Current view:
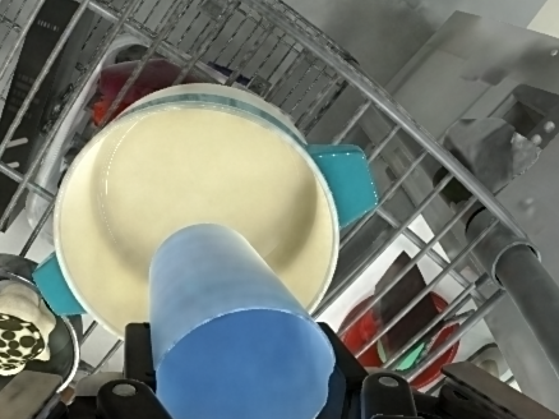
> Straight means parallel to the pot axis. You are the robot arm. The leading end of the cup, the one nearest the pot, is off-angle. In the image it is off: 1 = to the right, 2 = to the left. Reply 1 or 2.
2
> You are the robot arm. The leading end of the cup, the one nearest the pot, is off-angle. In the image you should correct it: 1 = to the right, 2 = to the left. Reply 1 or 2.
1
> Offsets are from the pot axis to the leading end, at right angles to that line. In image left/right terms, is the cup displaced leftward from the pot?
No
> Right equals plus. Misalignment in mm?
5.0 mm
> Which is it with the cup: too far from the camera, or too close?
Too close to the camera, 13.0 mm.
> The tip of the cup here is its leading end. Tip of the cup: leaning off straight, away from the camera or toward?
Away
